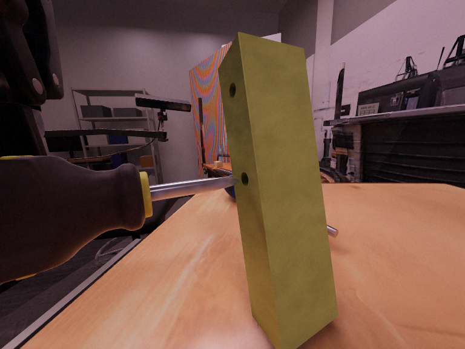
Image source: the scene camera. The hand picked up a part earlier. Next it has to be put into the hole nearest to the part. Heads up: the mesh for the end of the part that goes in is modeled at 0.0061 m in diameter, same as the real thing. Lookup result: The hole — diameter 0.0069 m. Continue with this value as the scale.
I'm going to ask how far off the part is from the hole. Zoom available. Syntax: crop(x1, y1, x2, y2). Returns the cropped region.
crop(180, 120, 280, 220)
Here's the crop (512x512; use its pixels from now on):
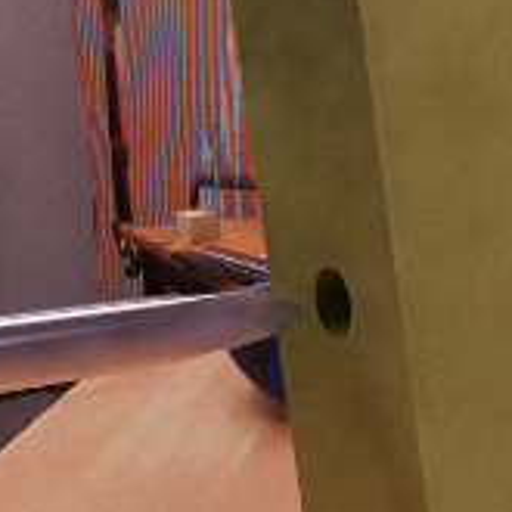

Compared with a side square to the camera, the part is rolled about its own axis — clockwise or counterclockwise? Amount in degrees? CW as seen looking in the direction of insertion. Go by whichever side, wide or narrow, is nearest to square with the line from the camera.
6° counterclockwise

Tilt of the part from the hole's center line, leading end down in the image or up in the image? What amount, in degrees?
1° down

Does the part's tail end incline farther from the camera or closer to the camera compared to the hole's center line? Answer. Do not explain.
Closer

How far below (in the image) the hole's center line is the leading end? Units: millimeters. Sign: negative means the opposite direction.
0.2

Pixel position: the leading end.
(300, 310)

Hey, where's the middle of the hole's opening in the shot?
(332, 302)

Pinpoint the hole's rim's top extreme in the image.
(326, 267)

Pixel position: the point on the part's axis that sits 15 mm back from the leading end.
(151, 332)

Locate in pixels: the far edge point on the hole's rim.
(315, 305)

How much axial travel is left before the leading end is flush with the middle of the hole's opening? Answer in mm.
3.4 mm

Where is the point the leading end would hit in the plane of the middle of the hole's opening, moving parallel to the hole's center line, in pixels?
(331, 305)

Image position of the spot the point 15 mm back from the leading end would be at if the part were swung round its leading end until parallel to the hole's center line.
(148, 336)
